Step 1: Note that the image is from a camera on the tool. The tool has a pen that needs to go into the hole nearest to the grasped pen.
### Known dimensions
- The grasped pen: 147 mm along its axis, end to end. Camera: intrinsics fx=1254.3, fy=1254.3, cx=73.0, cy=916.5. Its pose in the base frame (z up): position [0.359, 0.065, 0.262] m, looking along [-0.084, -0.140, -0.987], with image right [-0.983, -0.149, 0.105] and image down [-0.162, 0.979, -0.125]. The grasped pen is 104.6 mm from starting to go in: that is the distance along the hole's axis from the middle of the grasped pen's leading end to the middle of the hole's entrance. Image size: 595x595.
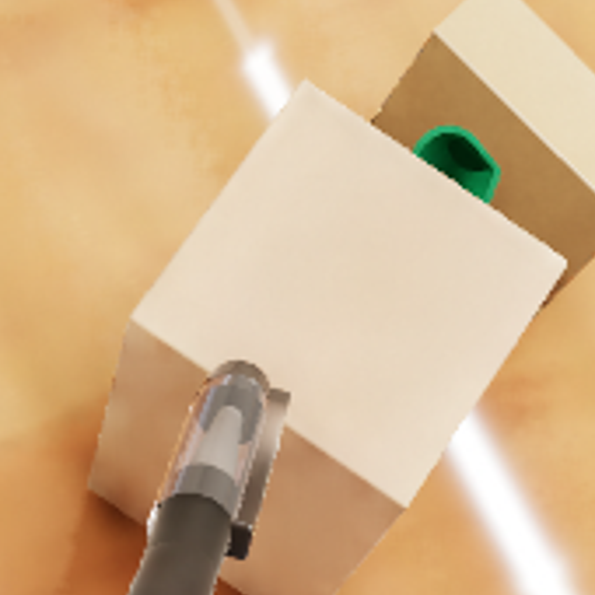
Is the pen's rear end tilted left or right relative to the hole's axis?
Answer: Right
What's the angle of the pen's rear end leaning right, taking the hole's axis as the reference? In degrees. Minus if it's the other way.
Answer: 16.8
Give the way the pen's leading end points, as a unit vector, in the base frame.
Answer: [-0.17, -0.86, -0.48]
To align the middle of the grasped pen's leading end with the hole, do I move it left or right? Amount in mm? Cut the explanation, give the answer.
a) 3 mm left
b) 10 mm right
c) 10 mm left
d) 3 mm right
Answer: a
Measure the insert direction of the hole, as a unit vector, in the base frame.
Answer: [-0.44, -0.83, -0.34]
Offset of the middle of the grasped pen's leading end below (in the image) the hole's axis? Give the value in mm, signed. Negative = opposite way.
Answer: -7
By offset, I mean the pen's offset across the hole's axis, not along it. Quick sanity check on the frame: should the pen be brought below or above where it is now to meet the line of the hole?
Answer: Below
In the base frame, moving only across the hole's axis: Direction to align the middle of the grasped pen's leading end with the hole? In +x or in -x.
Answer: +x
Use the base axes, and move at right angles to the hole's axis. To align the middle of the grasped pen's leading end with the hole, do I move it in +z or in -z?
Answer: -z
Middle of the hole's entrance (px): (453, 172)
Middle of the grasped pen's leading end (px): (245, 393)
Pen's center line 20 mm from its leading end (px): (224, 459)
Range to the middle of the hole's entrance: 31.4 cm
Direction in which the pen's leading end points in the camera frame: [0.24, -0.75, 0.61]
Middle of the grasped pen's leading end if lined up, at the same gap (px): (224, 427)
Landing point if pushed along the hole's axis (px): (477, 137)
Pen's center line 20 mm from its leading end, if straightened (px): (187, 457)
